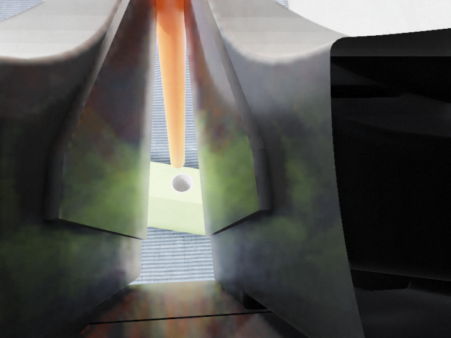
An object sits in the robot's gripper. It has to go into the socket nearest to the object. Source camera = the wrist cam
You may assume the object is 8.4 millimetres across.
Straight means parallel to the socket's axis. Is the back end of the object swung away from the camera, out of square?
No
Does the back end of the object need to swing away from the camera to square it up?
Yes
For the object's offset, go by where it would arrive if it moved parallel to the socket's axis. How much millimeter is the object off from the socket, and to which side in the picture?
2 mm to the left
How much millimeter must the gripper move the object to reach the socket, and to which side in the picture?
2 mm to the right
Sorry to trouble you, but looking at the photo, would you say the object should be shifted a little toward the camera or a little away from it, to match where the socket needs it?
toward
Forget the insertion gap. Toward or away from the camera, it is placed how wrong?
Too far away from the camera
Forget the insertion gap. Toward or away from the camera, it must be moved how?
Toward the camera
